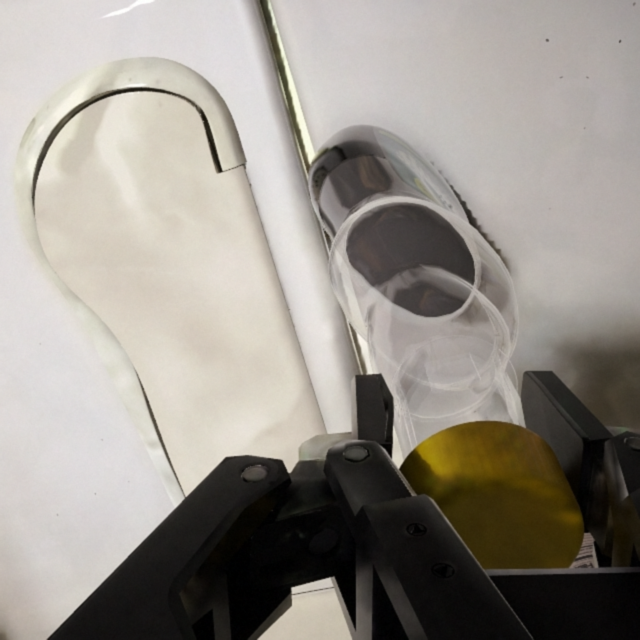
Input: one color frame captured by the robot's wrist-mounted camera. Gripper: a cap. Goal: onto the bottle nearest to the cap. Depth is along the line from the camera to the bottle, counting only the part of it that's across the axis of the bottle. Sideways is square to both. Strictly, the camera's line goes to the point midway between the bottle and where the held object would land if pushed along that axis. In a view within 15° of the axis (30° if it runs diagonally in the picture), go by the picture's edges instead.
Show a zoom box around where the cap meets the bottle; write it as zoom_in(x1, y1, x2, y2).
zoom_in(310, 310, 600, 600)
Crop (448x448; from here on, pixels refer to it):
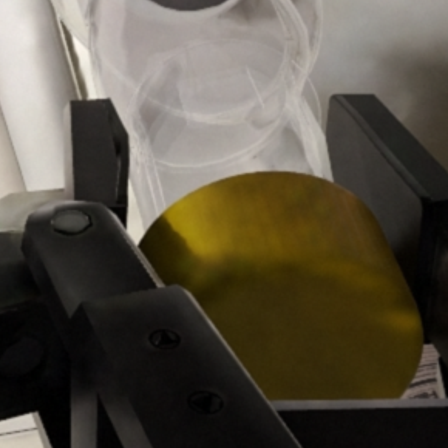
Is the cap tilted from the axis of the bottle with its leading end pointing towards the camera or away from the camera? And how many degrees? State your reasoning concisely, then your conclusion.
If it were straight, the cap would be seen about 39° from end-on
It's seen about 45° from end-on
Its tail end leans 45 - 39 = 6° away from the camera, so its leading end points towards the camera
Final answer: towards, 6°
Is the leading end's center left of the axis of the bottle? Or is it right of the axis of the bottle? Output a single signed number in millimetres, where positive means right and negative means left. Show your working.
Leading end at x=256, y=270, bottle at x=242, y=189
Gap along the axis ≈ 19.5 mm
Pushed straight on, it lands at x=230, y=191
Its miss has a component of 11.9 px left
Scale that way ≈ 6.59 px/mm
Offset = 11.9 / 6.59 = 1.8 mm
Final answer: -1.8
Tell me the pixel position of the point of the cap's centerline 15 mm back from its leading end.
x=283, y=356
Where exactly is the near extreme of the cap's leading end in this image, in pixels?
x=223, y=175
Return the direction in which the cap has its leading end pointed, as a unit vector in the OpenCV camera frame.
[-0.01, -0.48, 0.87]
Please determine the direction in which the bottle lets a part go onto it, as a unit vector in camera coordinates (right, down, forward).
[0.01, -0.40, 0.92]
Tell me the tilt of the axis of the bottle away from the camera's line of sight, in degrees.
35°
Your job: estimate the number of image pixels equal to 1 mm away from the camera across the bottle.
5.5
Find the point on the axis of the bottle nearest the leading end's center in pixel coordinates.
x=270, y=268
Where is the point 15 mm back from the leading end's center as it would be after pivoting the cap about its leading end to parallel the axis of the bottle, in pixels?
x=281, y=347
